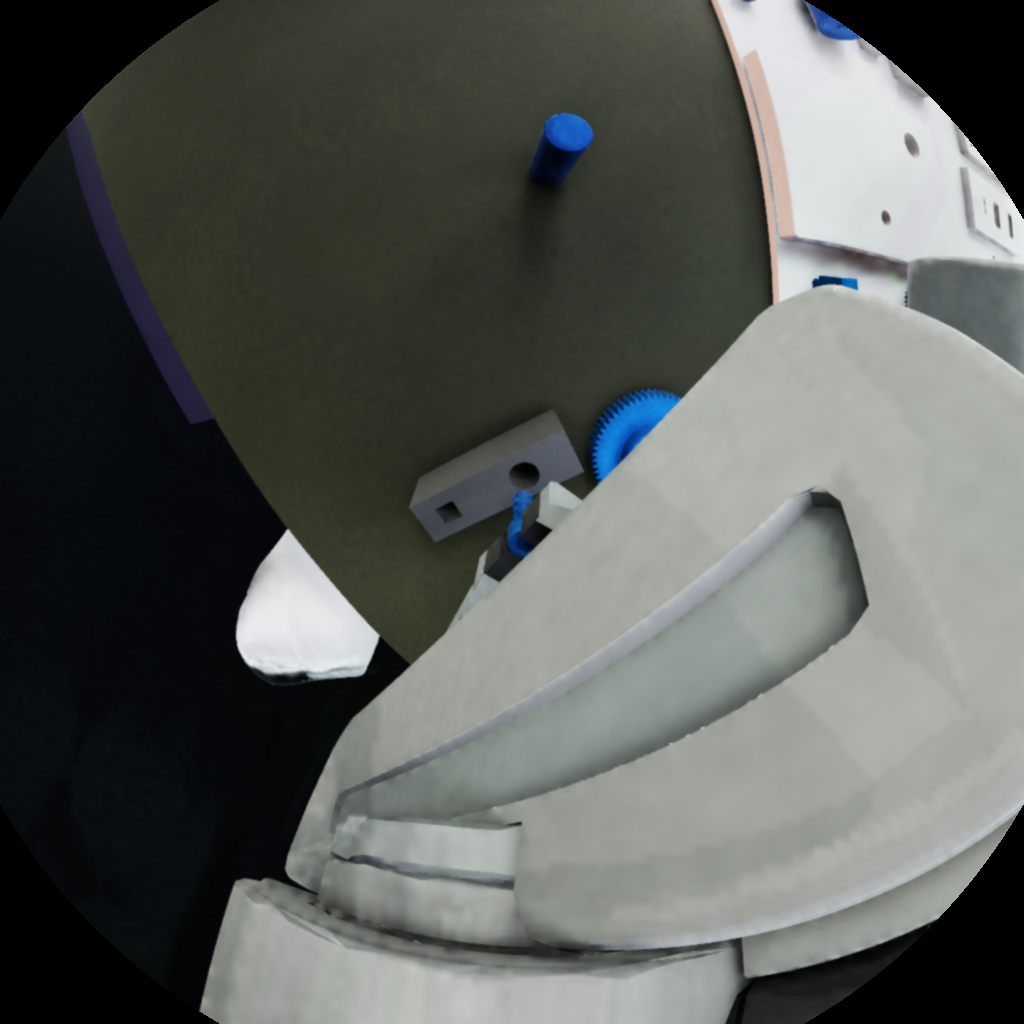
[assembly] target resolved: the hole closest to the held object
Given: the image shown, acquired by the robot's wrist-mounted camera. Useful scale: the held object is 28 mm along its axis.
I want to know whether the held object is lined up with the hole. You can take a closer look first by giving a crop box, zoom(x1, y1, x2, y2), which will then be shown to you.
zoom(470, 430, 570, 530)
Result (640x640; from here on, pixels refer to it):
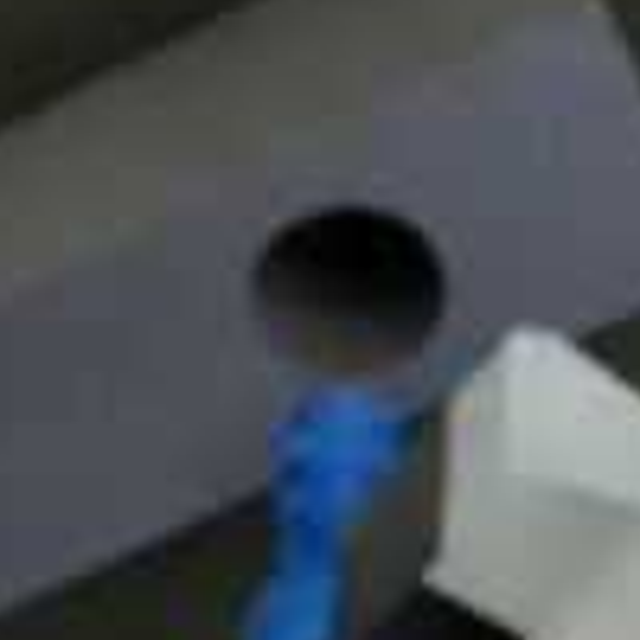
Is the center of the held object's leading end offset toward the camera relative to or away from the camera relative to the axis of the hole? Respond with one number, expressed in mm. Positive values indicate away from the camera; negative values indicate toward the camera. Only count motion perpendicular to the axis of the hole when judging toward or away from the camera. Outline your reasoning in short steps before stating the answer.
Leading end at [343, 446], hole at [347, 293]
Gap along the axis ≈ 17.4 mm
Pushed straight in, it lands at [324, 318]
Its miss has a component of 21.3 px away from the camera
Scale that way ≈ 13.61 px/mm
Offset = 21.3 / 13.61 = 1.6 mm
Answer: 1.6
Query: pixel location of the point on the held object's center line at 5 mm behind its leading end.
[347, 491]
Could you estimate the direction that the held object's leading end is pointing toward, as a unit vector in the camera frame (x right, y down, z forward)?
[-0.02, -0.55, 0.83]
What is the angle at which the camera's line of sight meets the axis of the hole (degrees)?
26 degrees
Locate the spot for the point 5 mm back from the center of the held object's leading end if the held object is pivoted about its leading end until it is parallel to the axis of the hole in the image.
[349, 487]
